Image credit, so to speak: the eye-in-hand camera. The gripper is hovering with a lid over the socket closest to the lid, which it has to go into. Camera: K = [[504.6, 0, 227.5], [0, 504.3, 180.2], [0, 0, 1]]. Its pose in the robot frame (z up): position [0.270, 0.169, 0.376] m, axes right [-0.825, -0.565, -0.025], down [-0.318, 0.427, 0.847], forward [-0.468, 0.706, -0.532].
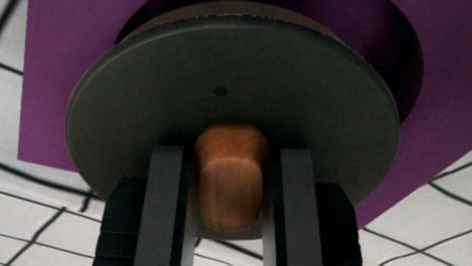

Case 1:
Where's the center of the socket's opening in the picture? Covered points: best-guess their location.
(262, 98)

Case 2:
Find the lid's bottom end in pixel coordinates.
(232, 114)

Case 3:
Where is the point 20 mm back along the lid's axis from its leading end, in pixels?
(230, 196)

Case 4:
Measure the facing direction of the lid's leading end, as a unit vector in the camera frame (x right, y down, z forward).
[0.02, -0.80, 0.60]

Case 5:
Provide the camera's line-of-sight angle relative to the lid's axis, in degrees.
46 degrees

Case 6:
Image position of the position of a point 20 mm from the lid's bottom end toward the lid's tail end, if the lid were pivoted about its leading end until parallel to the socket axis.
(229, 201)

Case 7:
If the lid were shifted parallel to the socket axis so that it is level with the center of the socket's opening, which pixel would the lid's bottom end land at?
(232, 102)

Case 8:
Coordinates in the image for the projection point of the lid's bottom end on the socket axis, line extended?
(262, 111)

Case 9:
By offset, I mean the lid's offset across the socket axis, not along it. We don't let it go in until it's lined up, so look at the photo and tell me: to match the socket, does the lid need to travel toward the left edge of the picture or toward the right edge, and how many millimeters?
Toward the right edge, 6.1 mm

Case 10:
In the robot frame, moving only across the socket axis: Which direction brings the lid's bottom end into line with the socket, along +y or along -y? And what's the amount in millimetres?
-y, 4.4 mm

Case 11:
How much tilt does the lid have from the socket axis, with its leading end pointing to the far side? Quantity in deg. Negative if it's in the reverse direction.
4

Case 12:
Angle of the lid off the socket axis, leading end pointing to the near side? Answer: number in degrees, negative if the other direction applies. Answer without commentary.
-4

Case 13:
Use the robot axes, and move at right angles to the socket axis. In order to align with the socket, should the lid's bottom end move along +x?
No

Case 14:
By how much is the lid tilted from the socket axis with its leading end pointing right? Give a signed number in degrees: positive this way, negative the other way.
-1

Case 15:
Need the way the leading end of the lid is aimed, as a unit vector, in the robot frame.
[-0.04, 0.07, -1.00]

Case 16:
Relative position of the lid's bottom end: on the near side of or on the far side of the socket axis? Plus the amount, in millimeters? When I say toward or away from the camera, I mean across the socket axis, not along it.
Far side, 0.9 mm

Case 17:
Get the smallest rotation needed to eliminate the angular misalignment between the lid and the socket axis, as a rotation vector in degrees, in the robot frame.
[-4, -2, 0]
